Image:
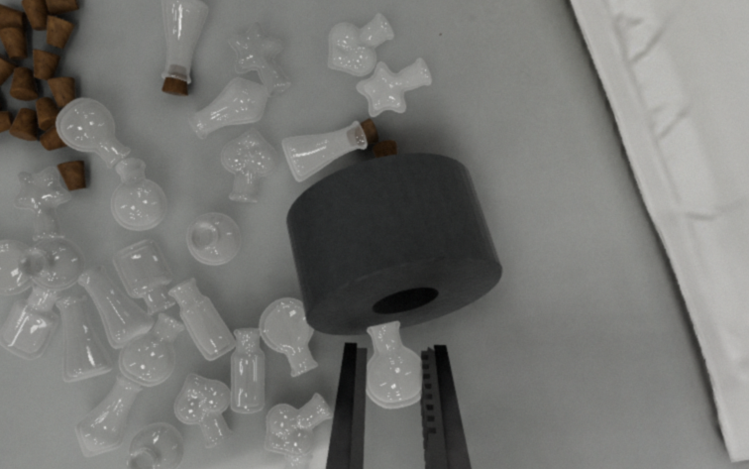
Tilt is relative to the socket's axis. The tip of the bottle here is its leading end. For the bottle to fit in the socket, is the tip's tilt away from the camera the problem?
No

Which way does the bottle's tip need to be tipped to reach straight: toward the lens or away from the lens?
Away from the lens, by 15°.

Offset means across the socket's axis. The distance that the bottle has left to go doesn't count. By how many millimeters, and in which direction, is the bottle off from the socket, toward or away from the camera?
1.8 mm away from the camera

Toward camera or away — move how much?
1.8 mm toward the camera.

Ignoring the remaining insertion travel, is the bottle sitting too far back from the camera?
Yes.

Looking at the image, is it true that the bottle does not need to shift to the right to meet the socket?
No

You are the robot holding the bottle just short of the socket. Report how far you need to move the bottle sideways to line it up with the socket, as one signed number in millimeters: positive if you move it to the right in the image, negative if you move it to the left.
+8.1 mm
